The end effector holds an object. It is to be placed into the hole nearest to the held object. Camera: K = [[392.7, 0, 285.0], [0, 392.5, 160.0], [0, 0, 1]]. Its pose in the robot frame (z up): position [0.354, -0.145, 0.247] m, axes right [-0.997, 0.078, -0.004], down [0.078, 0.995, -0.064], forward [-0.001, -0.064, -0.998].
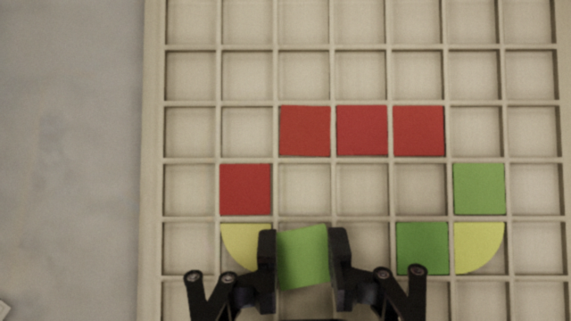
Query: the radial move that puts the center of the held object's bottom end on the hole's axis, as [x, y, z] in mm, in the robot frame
[-1.8, -0.7, 0.0]
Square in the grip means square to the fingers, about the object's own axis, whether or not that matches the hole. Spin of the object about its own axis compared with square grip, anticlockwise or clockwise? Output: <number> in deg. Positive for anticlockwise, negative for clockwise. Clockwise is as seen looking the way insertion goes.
10
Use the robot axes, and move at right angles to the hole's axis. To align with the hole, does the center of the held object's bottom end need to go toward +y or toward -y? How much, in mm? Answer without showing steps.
0.7 mm -y
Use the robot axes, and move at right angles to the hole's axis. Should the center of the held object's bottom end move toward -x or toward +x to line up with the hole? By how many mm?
1.8 mm -x
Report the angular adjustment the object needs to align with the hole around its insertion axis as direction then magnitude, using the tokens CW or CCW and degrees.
CW 11
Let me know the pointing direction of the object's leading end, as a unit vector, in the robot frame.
[0.00, -0.02, -1.00]
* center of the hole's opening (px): (305, 248)
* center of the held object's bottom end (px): (302, 255)
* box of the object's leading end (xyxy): [270, 222, 336, 289]
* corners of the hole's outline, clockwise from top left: (278, 221), (331, 221), (332, 275), (278, 275)
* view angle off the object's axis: 12 degrees
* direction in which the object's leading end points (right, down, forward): [0.01, 0.04, 1.00]
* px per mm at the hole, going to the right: 2.0
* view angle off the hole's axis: 9 degrees
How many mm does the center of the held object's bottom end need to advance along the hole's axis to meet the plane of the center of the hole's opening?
Can't tell exactly when looking along the axis: about 2 to 24 mm. A side view would help.
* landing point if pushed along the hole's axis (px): (301, 250)
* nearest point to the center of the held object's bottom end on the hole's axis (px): (306, 254)
